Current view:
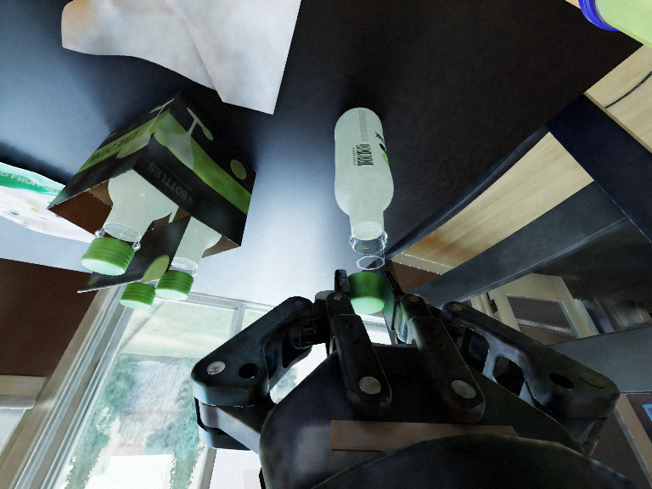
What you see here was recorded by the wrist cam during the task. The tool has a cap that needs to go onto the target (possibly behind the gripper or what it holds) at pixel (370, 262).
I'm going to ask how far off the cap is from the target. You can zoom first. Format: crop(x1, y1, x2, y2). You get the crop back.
crop(320, 250, 420, 350)
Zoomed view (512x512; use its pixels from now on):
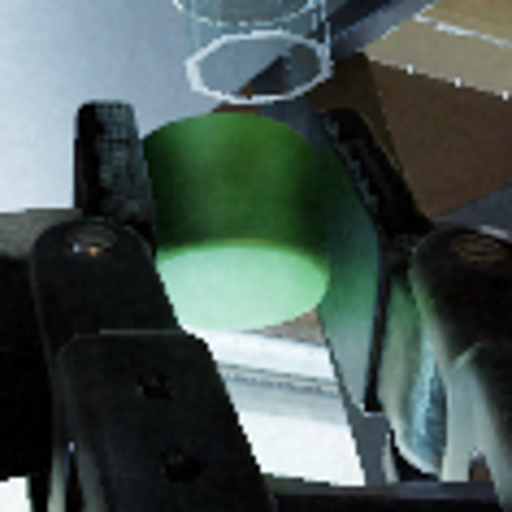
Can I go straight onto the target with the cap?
No. Swing the cap's back end 6° further from the camera, pivoting on its leading end. Shift the cap 6.2 mm to the right. Then guide it straight on.
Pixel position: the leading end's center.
(219, 164)
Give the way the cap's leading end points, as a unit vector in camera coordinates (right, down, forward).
[0.02, -0.77, 0.64]
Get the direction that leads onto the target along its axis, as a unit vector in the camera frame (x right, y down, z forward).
[0.01, -0.83, 0.56]
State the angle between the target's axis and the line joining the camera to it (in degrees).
61°
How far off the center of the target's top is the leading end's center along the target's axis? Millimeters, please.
13.9 mm
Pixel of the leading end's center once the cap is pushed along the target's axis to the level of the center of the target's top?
(212, 71)
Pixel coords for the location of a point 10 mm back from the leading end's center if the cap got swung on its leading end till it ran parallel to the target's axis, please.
(225, 237)
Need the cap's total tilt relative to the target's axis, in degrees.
6°
